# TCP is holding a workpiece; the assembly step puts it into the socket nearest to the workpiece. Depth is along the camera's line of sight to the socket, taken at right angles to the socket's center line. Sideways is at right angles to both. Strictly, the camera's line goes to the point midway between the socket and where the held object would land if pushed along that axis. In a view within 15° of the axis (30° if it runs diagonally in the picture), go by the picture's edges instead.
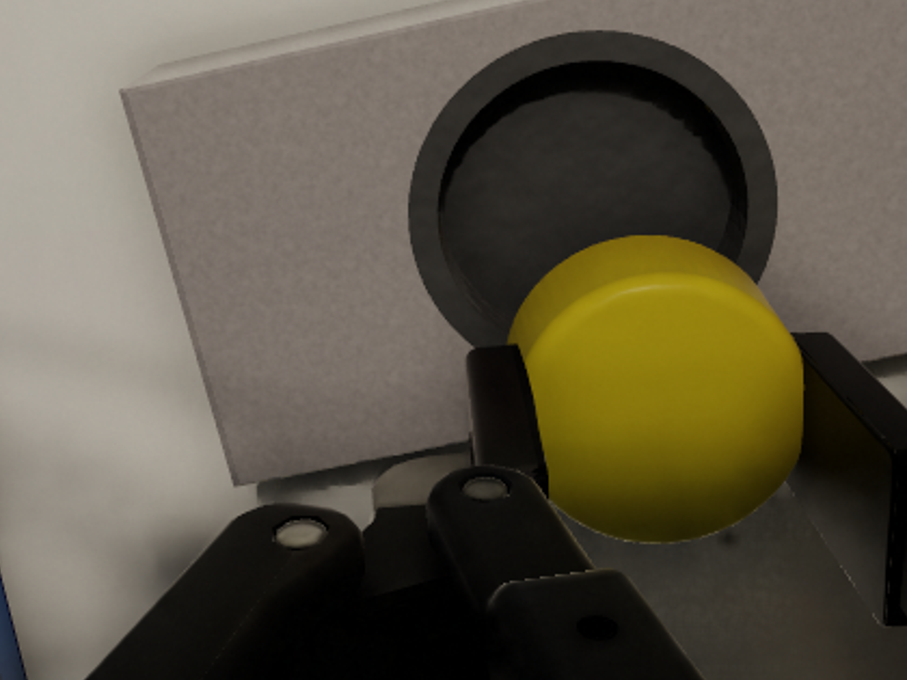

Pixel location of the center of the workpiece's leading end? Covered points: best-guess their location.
(642, 365)
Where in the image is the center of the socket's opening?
(592, 214)
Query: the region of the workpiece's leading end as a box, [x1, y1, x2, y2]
[504, 234, 780, 488]
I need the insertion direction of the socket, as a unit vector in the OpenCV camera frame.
[0.02, -0.24, 0.97]
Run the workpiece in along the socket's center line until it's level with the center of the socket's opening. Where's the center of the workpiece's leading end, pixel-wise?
(641, 362)
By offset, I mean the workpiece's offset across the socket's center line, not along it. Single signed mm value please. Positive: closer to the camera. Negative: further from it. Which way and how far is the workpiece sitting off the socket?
-23.6
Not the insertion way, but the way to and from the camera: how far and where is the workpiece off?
23.6 mm too far from the camera
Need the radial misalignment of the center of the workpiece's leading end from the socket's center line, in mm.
23.6
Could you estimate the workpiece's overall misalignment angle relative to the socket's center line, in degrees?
1.7
